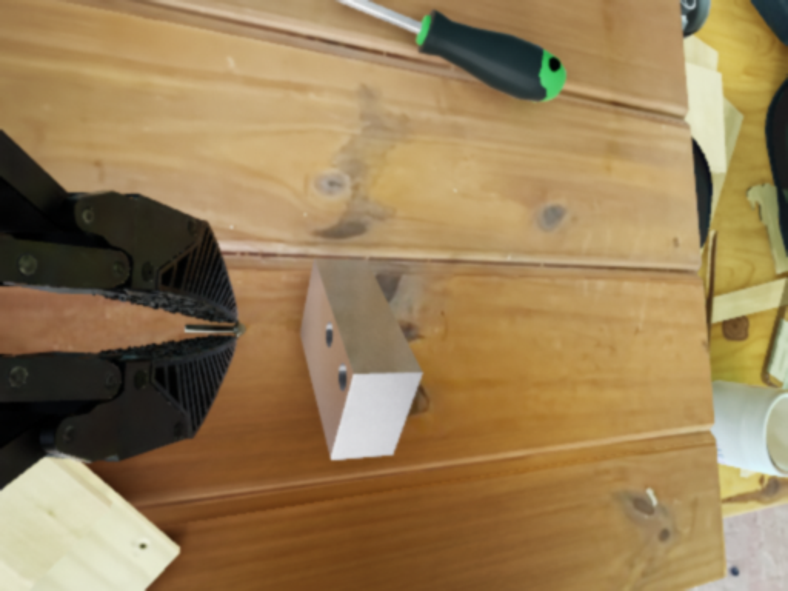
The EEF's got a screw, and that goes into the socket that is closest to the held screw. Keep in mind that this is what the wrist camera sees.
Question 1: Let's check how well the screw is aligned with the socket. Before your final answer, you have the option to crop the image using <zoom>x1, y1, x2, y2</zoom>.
<zoom>190, 230, 400, 440</zoom>
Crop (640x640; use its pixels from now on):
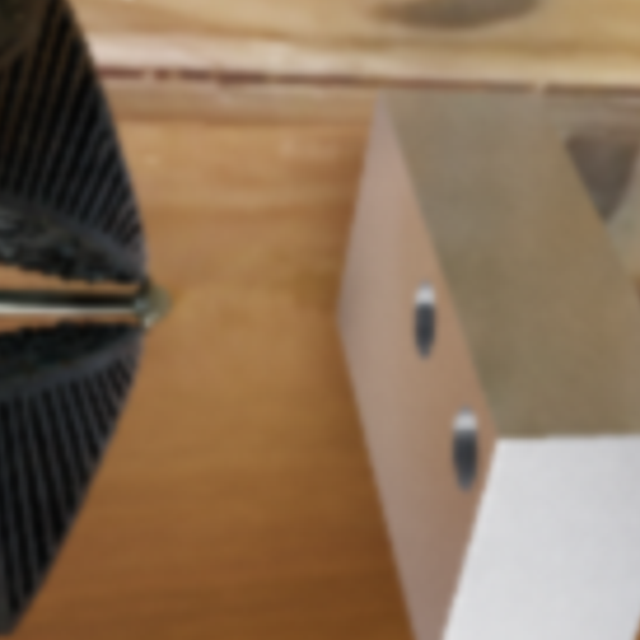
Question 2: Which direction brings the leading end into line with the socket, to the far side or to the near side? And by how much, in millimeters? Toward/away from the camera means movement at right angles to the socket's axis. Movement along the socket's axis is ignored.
Unclear from this view: probably between 8.0 mm to the near side and 3.0 mm to the far side. A closer look or another angle would help.
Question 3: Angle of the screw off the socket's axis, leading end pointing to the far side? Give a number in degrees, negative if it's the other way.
-1
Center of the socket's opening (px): (424, 320)
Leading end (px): (172, 303)
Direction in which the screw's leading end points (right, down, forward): [0.93, 0.04, 0.36]
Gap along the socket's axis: 33.7 mm
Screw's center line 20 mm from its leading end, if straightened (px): (10, 301)
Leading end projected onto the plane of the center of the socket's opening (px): (418, 307)
